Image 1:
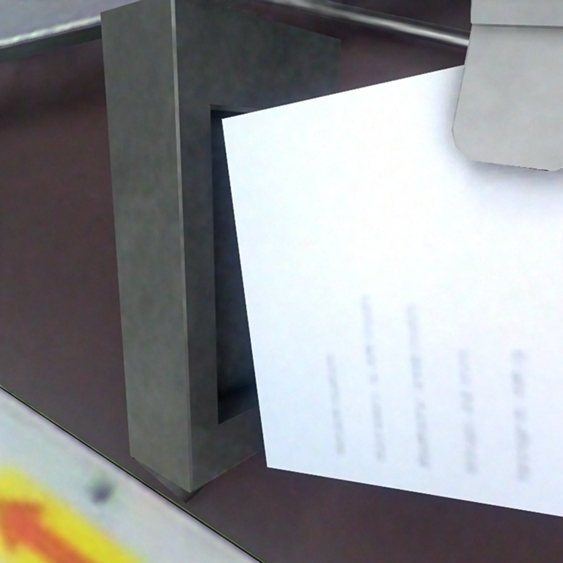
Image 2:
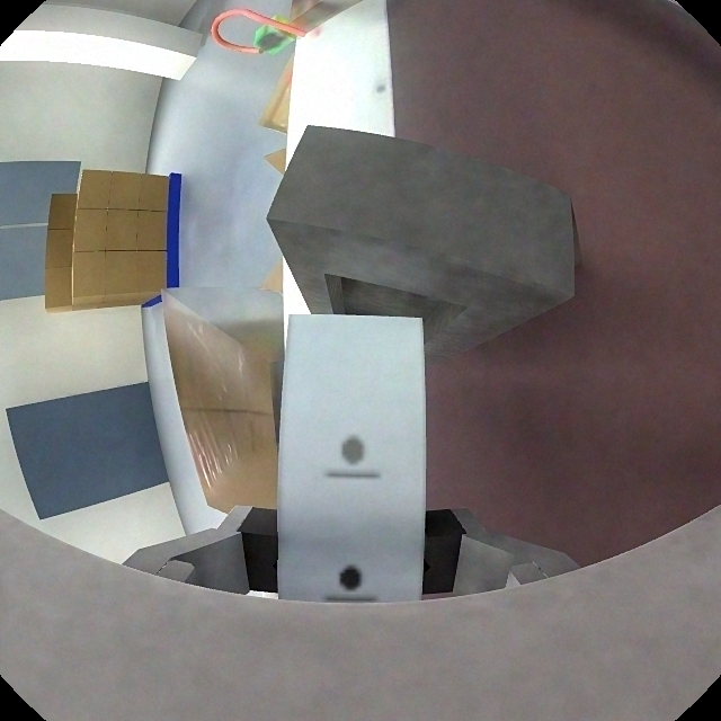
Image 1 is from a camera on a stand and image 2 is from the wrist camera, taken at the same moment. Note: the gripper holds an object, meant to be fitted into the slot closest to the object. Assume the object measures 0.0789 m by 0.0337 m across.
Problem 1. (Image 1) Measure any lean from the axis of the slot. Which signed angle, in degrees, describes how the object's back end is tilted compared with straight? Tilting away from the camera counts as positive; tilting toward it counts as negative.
+9°
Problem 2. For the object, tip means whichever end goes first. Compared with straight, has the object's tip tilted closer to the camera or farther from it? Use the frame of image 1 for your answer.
Closer to the camera.
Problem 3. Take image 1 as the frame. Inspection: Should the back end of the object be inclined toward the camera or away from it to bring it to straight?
The back end should be inclined 9° toward the camera.
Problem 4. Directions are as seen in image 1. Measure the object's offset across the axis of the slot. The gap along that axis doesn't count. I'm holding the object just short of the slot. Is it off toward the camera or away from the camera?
It's off toward the camera.
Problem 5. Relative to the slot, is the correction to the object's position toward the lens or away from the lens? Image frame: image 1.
Away from the lens
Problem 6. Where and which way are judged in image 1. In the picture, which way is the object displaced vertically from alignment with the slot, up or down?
Down
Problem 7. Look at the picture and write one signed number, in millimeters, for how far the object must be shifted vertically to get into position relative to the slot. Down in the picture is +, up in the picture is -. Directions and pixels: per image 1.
-4.7 mm
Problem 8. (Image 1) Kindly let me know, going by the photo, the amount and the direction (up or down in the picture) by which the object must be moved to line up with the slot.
Up, 4.7 mm
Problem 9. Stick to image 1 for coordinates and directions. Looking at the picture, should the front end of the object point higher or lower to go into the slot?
higher
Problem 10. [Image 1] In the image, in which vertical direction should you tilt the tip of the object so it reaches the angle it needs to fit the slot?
Up
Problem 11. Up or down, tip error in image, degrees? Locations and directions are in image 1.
Down 12°
